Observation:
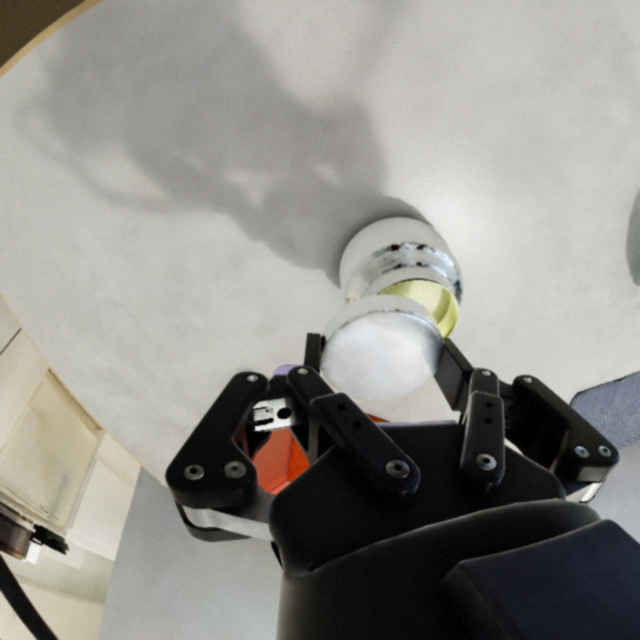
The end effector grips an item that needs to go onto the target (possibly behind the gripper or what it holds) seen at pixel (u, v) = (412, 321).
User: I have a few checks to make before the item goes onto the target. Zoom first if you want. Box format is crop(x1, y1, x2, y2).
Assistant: crop(280, 190, 540, 450)
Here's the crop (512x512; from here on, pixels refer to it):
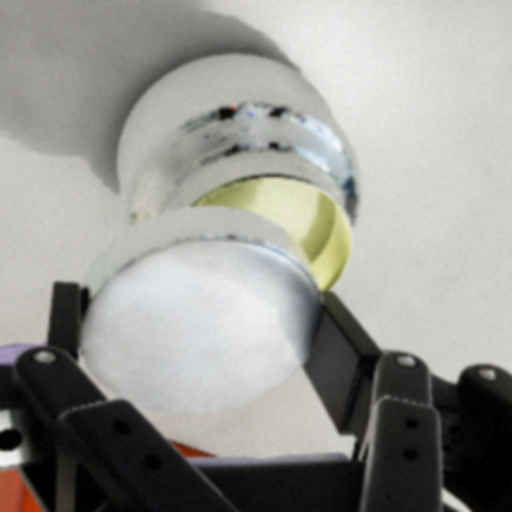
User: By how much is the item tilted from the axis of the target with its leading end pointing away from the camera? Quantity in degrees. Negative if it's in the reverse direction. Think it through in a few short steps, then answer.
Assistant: If it were straight, the item would be seen about 44° from end-on
It's seen about 43° from end-on
Its back end leans 44 - 43 = 1° closer to the camera, so its leading end points farther from the camera
Answer: 1
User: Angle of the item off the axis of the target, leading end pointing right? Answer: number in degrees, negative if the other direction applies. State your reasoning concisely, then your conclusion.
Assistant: Leading end at (197, 305)
10 mm back along its center line: (202, 331)
If it were straight, that would be at (201, 332)
The difference has a component of 0.8 px right
At about 3.89 px/mm, that's 0.8 / 3.89 = 0.2 mm
Its back end leans asin(0.2 / 10) = 1° that way, so its leading end points left
Answer: -1
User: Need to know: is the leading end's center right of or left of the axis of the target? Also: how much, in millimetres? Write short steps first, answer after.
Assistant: Leading end at (197, 305), target at (260, 258)
Gap along the axis ≈ 18.9 mm
Pushed straight on, it lands at (190, 260)
Its miss has a component of 68.2 px left
Scale that way ≈ 3.41 px/mm
Offset = 68.2 / 3.41 = 20.0 mm
Answer: 20.0 mm left
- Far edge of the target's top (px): (271, 325)
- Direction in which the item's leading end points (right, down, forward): [0.02, -0.61, 0.79]
